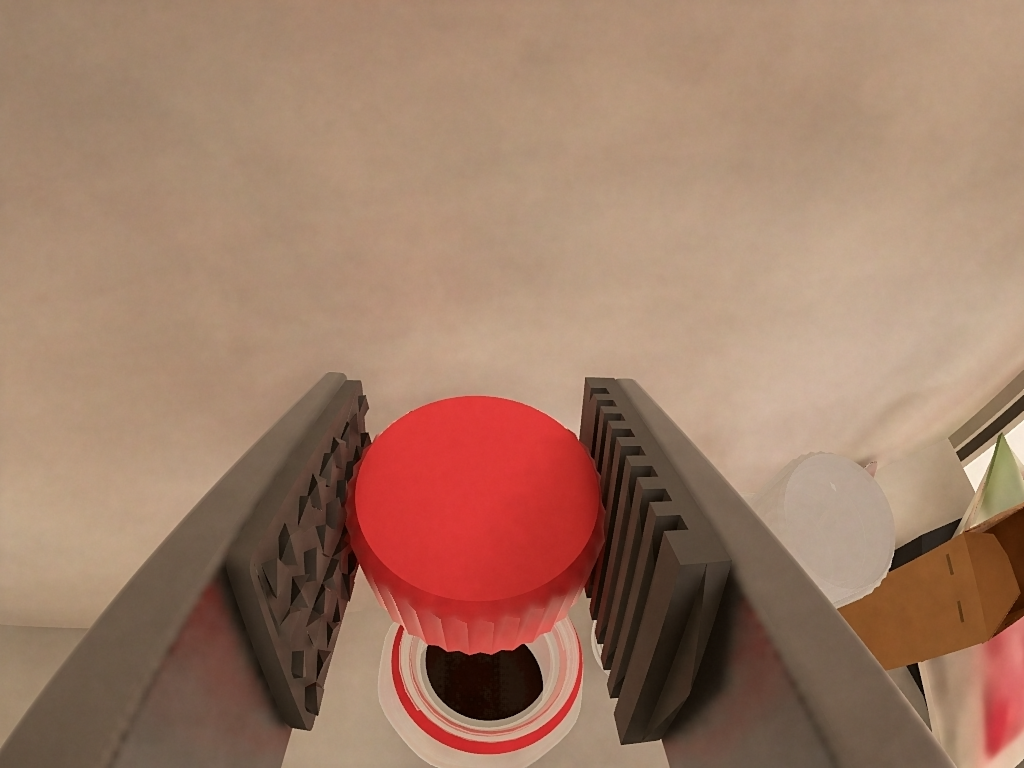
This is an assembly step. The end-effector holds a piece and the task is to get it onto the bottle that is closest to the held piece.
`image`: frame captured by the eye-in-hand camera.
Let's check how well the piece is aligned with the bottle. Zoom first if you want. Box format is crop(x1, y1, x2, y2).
crop(230, 288, 710, 768)
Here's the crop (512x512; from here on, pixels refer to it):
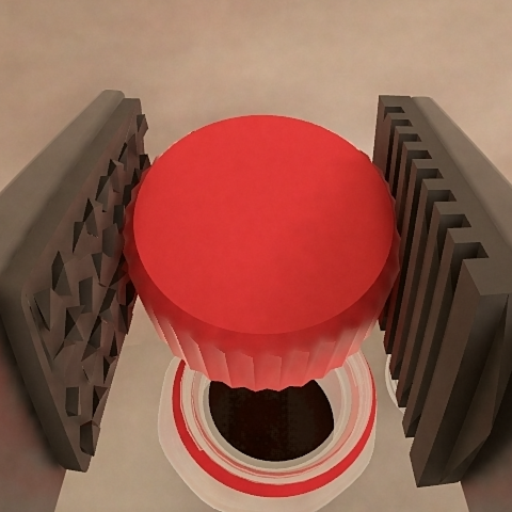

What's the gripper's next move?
Swing the piece's back end 9 degrees down in the image, pivoting on its bottom. Shift the piece 2 mm right and 14 mm down in the image. Then guide it straight on.

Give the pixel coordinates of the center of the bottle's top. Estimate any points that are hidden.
[277, 391]

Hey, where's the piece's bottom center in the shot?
[263, 279]

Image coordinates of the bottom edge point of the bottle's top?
[277, 484]

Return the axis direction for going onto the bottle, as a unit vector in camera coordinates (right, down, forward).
[-0.07, 0.57, 0.82]

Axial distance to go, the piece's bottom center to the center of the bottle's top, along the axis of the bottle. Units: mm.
Can't tell exactly when looking along the axis: about 4 to 15 mm. A side view would help.

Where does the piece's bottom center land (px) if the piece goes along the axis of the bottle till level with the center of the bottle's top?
[262, 293]

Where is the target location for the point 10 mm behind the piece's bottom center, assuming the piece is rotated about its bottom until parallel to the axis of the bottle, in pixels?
[264, 254]
